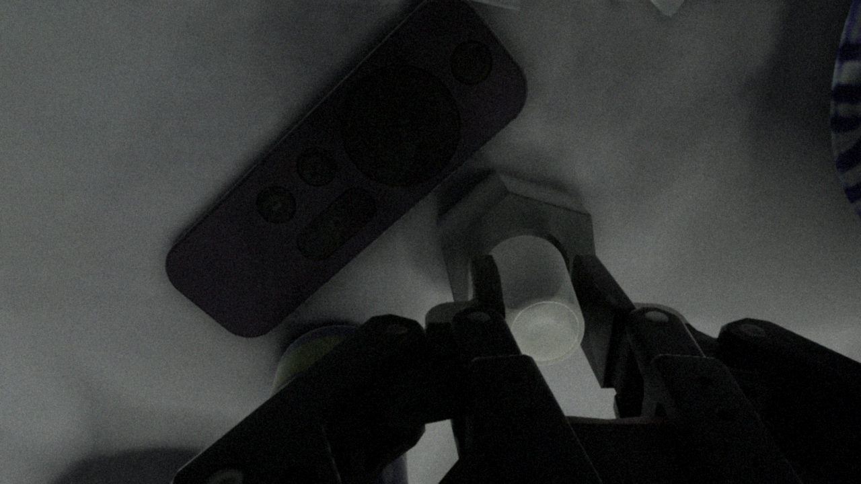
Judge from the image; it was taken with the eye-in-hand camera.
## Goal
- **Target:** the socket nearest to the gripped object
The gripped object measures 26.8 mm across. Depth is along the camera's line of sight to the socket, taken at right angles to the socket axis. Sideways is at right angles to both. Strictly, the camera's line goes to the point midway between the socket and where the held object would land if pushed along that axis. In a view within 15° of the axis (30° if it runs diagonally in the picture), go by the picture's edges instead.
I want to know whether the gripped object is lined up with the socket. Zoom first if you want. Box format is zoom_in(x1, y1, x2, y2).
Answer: zoom_in(420, 140, 630, 350)
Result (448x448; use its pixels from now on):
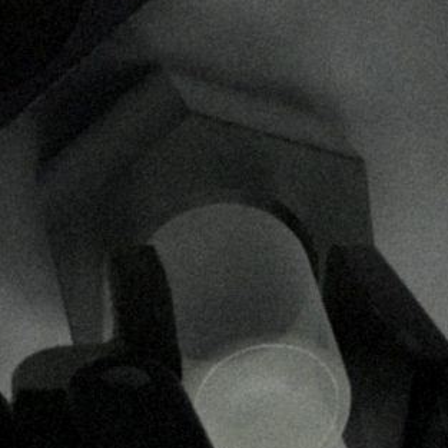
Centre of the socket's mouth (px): [220, 281]
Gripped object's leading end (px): [220, 284]
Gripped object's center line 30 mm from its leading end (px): [256, 388]
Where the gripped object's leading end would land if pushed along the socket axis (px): [213, 271]
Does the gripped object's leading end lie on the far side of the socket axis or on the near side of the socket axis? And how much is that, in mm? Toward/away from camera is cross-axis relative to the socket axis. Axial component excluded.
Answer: Near side, 2.1 mm
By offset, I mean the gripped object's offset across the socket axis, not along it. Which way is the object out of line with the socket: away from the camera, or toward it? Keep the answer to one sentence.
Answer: It is out of line toward the camera.
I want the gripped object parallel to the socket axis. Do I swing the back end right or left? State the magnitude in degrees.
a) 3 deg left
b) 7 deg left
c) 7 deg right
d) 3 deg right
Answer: d
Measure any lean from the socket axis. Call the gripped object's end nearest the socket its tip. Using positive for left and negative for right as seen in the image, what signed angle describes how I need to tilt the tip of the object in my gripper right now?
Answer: 3°
